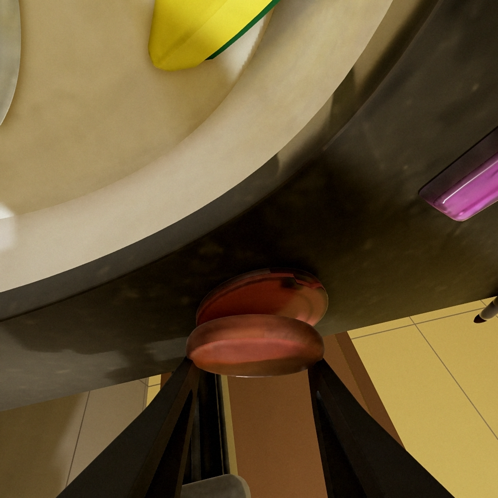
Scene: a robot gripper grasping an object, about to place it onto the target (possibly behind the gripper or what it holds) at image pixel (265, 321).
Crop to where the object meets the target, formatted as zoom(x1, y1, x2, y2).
zoom(20, 180, 320, 480)
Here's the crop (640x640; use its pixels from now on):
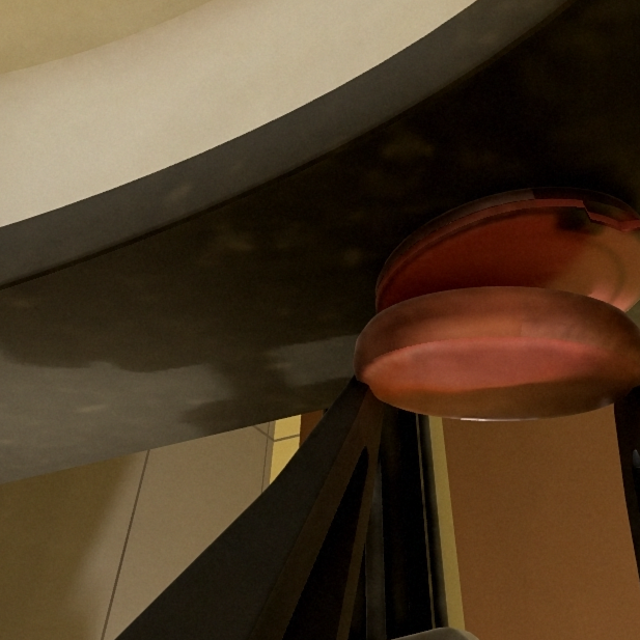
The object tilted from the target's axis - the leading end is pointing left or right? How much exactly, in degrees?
Right, 12 degrees
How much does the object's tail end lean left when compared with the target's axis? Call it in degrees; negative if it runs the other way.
+12
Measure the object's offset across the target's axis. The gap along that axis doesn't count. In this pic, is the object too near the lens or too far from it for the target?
Too near
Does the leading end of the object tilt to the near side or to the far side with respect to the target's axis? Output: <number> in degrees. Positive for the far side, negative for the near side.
-4
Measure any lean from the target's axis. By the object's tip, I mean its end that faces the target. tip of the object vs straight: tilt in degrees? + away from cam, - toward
-4°
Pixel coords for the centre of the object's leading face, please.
(499, 334)
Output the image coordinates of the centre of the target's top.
(522, 302)
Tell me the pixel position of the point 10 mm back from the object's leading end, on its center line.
(499, 385)
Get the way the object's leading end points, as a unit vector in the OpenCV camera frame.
[0.01, -0.77, 0.64]
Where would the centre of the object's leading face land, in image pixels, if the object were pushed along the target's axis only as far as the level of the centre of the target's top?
(491, 297)
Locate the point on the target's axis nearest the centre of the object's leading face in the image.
(532, 338)
